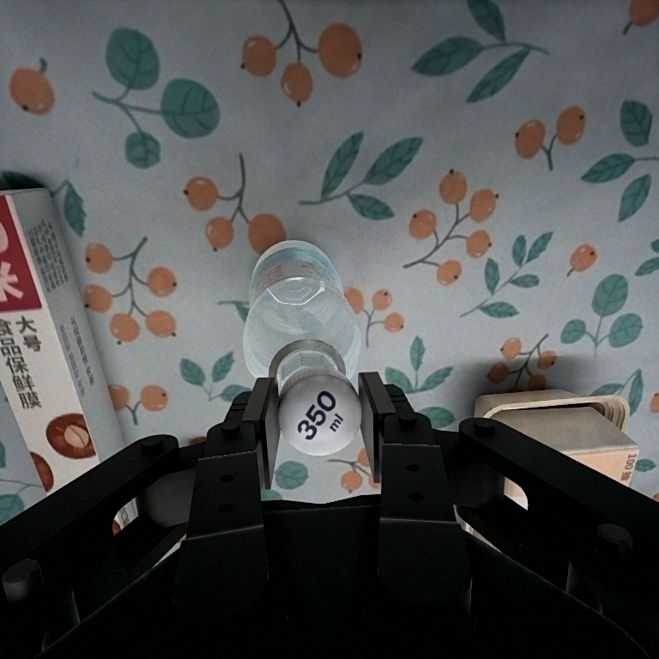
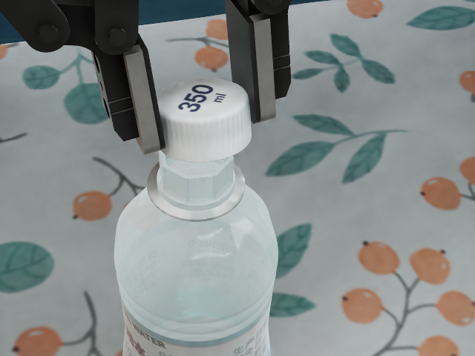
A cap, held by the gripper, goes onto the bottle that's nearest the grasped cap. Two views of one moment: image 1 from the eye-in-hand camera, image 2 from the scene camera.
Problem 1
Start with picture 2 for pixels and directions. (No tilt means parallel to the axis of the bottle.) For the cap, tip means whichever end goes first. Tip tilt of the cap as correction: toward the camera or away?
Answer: As correction, the tip should be tilted 14.4° away from the camera.

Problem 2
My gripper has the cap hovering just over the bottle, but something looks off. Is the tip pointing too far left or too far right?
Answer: Too far right.

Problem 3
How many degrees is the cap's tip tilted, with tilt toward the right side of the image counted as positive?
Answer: 4.6°

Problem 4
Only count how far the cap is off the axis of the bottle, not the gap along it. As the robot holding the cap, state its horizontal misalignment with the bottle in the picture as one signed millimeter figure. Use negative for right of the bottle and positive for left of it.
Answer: -2.8 mm

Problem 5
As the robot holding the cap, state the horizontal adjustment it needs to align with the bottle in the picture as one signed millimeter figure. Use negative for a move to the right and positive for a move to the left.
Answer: +2.8 mm
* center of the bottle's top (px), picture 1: x=309, y=392
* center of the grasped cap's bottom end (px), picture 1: x=317, y=403
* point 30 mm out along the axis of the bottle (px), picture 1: x=316, y=440
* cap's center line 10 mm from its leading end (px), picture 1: x=319, y=412
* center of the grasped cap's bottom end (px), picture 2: x=204, y=138
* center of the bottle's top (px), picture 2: x=195, y=152
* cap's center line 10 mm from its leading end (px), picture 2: x=201, y=110
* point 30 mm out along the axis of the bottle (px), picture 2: x=195, y=79
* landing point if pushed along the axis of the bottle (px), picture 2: x=204, y=153
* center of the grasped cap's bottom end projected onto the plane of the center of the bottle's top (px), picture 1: x=316, y=395

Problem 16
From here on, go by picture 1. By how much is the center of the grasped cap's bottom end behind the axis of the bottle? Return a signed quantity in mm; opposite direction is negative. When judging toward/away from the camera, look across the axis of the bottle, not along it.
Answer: 1.5
